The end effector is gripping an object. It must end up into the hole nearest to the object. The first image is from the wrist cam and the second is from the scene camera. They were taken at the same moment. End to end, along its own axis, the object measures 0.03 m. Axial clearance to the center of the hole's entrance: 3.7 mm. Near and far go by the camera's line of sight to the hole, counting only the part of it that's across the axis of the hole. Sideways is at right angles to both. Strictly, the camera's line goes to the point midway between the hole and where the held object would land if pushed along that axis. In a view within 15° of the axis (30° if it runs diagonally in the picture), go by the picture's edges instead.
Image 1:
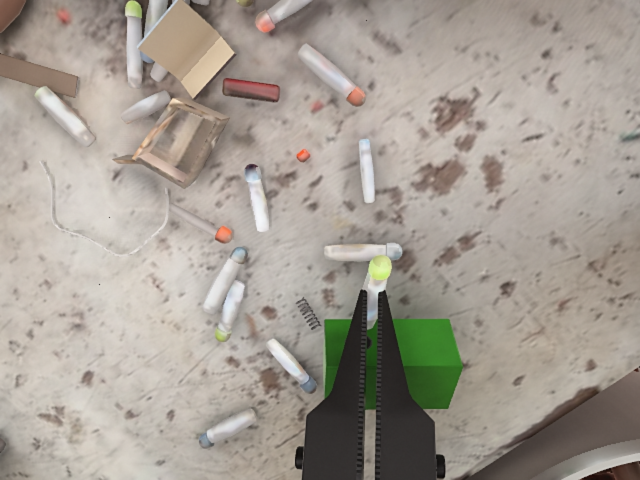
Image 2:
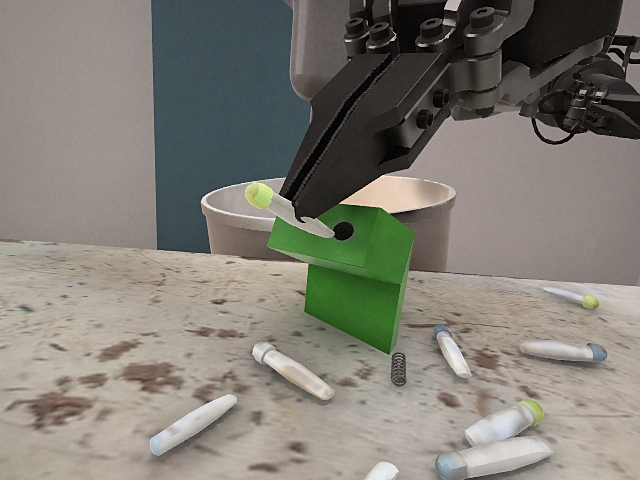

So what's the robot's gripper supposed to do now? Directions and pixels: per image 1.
Swing the object's back end 4.6 degrees left and 2.2 degrees away from the camera, pivoting on its leading end. Move the object 1.1 mm left and 2.8 mm towards the camera. Then slide it straight in.
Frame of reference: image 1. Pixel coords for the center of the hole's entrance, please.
(358, 342)
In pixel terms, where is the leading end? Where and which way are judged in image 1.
(363, 327)
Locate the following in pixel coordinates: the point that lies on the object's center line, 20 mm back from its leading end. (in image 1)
(375, 284)
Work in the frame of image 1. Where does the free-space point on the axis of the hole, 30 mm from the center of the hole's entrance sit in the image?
(366, 271)
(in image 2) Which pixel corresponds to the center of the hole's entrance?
(342, 231)
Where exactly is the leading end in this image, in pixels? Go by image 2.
(328, 234)
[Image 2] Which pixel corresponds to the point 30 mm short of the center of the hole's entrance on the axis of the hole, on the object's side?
(272, 191)
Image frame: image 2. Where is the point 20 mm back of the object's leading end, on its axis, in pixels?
(279, 206)
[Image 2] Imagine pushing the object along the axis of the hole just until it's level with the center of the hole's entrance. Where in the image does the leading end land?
(336, 238)
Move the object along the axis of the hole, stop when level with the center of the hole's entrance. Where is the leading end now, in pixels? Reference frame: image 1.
(363, 335)
